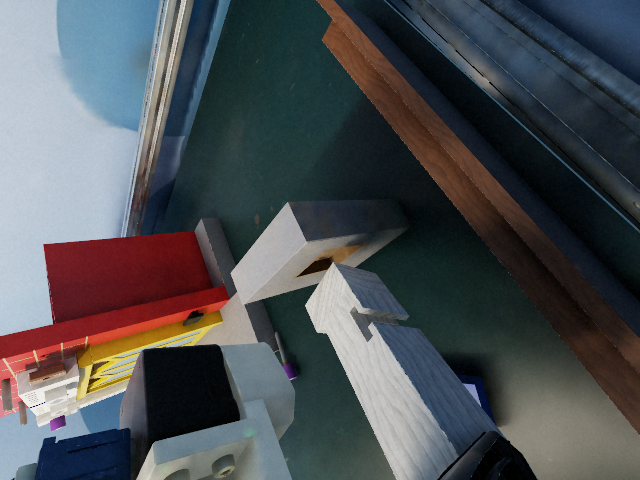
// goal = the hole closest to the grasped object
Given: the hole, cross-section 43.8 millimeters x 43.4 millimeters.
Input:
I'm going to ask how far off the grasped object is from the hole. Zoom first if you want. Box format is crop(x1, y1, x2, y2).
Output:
crop(110, 130, 460, 480)
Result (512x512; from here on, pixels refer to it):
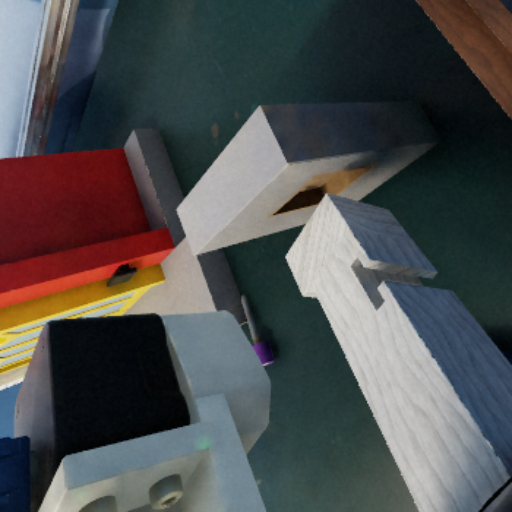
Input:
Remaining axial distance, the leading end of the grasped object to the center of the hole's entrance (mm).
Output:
25.1 mm
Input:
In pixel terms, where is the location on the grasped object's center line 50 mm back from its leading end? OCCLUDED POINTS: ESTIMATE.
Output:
[385, 310]
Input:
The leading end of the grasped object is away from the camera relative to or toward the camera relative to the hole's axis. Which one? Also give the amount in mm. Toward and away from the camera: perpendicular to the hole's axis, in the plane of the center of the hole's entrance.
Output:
Hard to tell from this view: probably between 15.0 mm toward and 0.0 mm. A closer look or another angle would help.
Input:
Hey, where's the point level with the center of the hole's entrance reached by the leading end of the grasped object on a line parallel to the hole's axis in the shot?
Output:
[316, 189]
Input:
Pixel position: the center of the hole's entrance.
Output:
[322, 190]
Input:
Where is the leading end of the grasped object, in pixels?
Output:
[337, 232]
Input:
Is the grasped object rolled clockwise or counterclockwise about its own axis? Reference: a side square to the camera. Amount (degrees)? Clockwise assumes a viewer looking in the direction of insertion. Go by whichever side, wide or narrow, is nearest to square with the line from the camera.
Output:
counterclockwise, 34°
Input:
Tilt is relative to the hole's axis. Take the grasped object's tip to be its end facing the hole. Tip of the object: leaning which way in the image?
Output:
Left
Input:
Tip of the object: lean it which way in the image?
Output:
Right
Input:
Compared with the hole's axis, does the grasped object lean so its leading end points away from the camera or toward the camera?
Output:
away
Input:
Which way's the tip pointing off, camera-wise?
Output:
Away from the camera.
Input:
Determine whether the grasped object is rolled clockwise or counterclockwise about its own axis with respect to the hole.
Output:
clockwise
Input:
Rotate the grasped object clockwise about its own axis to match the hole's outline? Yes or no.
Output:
no
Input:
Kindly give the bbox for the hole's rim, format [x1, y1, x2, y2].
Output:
[271, 166, 373, 215]
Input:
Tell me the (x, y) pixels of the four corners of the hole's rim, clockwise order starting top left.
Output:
[271, 215], [316, 176], [373, 166], [327, 201]
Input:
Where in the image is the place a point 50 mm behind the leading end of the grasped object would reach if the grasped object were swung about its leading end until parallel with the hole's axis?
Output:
[384, 327]
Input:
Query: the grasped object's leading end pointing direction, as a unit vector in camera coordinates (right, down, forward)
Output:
[-0.35, -0.54, 0.77]
